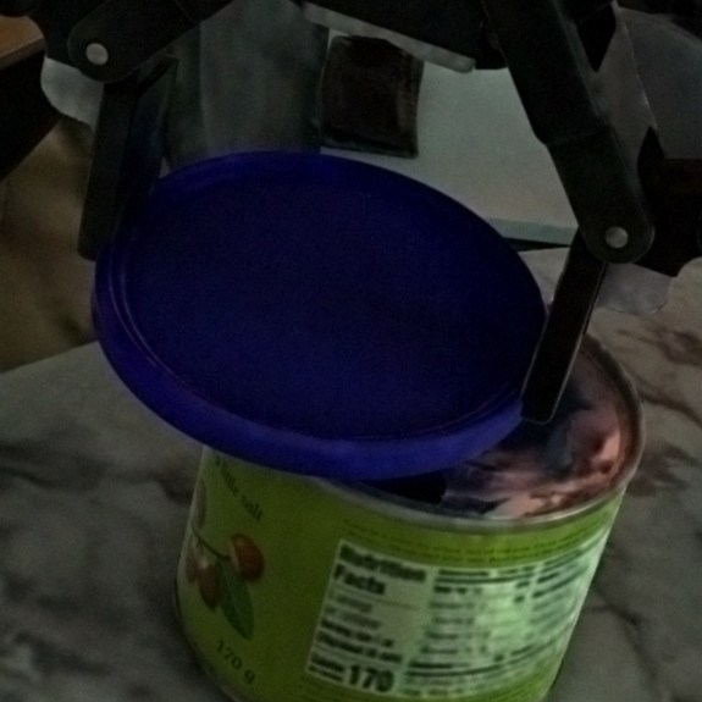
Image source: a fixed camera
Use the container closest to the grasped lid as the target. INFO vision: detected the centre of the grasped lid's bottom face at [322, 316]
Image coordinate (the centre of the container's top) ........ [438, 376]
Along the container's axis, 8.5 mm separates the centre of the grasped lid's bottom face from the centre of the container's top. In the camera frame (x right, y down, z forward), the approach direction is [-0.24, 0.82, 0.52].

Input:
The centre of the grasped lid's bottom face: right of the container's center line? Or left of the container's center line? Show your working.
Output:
Leading end at [322, 316], container at [438, 376]
Gap along the axis ≈ 8.5 mm
Pushed straight on, it lands at [313, 352]
Its miss has a component of 126.2 px left
Scale that way ≈ 5.2 px/mm
Offset = 126.2 / 5.2 = 24.3 mm
So: Left

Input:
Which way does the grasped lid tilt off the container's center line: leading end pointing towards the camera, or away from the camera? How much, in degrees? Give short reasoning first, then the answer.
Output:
If it were straight, the grasped lid would be seen about 56° from end-on
It's seen about 50° from end-on
Its rear end leans 56 - 50 = 6° towards the camera, so its leading end points away from the camera
So: Away, 6°

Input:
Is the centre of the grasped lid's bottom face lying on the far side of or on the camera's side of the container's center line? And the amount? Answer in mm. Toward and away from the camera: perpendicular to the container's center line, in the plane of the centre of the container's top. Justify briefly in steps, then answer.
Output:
Leading end at [322, 316], container at [438, 376]
Gap along the axis ≈ 8.5 mm
Pushed straight on, it lands at [313, 352]
Its miss has a component of 8.1 px towards the camera
Scale that way ≈ 2.99 px/mm
Offset = 8.1 / 2.99 = 2.7 mm
So: Camera's side, 2.7 mm

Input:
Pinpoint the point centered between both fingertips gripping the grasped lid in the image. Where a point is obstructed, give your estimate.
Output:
[310, 363]

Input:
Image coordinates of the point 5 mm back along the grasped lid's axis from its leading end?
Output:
[327, 296]

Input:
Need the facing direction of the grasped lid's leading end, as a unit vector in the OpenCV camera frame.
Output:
[-0.23, 0.76, 0.60]

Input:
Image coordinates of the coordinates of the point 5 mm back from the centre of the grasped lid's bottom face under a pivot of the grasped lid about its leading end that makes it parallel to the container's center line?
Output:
[327, 294]

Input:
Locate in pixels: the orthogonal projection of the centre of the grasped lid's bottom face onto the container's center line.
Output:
[448, 341]
